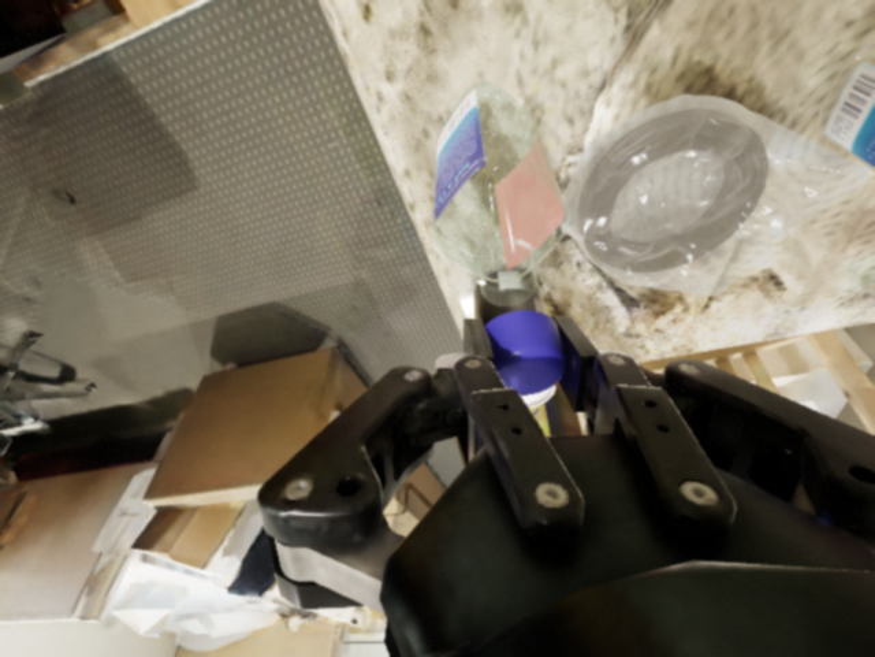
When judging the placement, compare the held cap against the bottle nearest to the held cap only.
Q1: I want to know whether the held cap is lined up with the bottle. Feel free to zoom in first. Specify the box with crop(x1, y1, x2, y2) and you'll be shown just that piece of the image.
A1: crop(450, 220, 640, 410)
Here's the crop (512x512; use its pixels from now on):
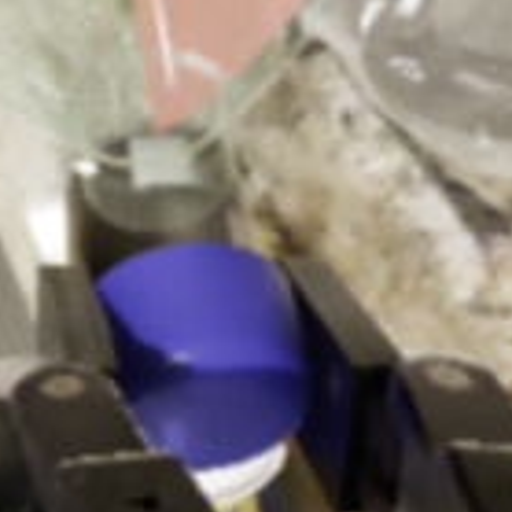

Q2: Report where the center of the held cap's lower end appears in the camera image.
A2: [183, 311]

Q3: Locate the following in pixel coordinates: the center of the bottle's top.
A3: [159, 178]

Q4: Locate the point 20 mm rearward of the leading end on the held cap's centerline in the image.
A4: [204, 426]

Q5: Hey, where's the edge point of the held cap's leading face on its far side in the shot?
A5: [192, 372]

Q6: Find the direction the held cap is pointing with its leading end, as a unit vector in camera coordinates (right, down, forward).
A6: [-0.02, -0.76, 0.64]

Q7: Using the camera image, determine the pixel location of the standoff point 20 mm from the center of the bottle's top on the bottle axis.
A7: [171, 262]

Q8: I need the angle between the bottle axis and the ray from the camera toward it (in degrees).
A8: 42 deg

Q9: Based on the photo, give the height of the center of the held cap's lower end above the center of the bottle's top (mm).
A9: 32.3 mm

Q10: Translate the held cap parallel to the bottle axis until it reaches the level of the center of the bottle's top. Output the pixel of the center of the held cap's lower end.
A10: [161, 168]

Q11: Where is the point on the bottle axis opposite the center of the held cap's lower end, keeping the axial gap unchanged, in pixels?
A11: [180, 321]

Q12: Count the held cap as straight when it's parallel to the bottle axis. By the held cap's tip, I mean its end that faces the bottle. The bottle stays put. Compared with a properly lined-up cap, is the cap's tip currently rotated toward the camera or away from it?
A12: The tip is rotated 3° toward the camera.

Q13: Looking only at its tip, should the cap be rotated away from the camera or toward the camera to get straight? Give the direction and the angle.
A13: Away from the camera, 3°

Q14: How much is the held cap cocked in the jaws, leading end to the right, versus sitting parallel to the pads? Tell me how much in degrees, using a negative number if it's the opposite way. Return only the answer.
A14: 0

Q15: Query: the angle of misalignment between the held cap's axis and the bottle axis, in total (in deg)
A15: 4 deg
